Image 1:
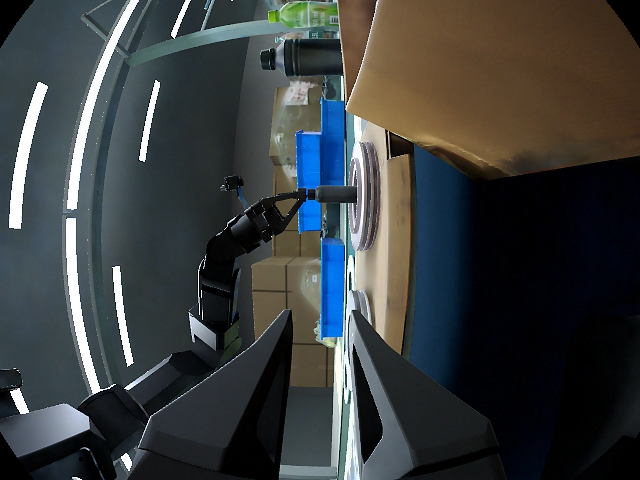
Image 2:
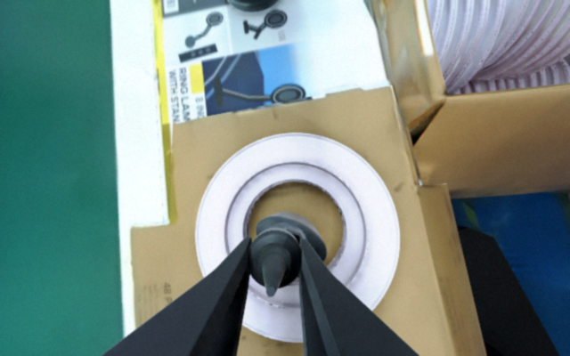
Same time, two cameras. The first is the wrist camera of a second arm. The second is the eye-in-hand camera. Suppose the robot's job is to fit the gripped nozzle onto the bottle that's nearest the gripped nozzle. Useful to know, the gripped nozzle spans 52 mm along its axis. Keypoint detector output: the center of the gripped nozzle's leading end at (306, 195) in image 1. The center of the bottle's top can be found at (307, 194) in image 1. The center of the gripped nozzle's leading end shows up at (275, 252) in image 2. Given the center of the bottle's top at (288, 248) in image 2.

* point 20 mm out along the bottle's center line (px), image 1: (296, 194)
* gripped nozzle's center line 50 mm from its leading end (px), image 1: (278, 194)
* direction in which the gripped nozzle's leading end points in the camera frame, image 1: [1.00, 0.02, 0.09]
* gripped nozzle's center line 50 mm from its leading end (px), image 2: (271, 289)
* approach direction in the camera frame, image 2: [0.08, 0.12, 0.99]
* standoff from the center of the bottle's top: 3 mm
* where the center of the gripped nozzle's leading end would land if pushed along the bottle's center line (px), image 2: (276, 250)
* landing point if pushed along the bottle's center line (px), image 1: (308, 195)
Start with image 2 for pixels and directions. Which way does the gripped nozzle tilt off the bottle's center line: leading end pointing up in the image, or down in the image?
down
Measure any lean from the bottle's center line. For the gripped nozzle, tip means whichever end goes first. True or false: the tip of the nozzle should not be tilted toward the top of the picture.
False
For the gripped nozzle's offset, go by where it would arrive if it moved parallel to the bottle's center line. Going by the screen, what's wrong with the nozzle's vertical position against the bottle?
It's low
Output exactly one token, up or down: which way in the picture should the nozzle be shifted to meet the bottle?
up
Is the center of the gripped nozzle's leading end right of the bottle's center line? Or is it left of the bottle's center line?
left
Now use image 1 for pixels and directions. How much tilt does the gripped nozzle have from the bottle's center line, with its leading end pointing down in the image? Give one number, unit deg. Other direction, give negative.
2
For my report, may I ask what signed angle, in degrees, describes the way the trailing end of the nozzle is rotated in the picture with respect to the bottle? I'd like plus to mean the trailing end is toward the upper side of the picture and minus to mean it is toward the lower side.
+2°
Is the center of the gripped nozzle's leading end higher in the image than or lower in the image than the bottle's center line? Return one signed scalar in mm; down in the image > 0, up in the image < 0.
2
